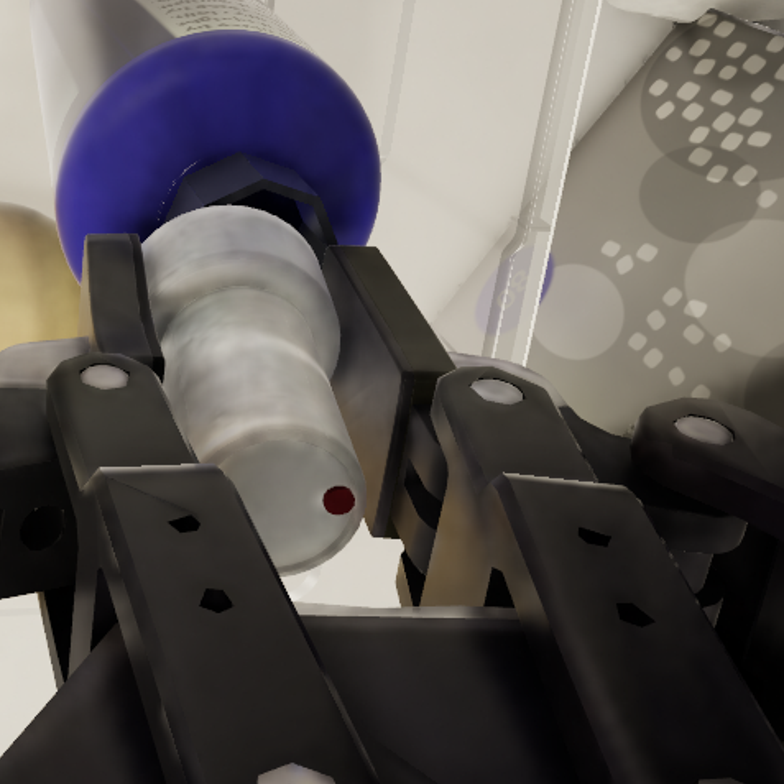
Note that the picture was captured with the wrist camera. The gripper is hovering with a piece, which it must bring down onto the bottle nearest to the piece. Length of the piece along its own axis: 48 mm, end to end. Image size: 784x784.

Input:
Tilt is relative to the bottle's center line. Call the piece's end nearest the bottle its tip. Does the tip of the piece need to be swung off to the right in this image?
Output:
No.
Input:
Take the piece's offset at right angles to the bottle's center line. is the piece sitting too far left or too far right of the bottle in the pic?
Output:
too far left
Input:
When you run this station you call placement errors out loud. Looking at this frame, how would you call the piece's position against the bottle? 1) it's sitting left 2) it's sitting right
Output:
1
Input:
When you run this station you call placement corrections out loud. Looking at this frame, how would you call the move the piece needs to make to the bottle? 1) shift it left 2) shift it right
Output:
2
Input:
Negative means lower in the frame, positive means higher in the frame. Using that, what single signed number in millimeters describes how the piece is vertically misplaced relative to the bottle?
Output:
-5.0 mm
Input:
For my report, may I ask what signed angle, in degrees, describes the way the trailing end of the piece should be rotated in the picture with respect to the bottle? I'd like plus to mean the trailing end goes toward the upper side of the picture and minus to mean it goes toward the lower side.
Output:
+1.8°
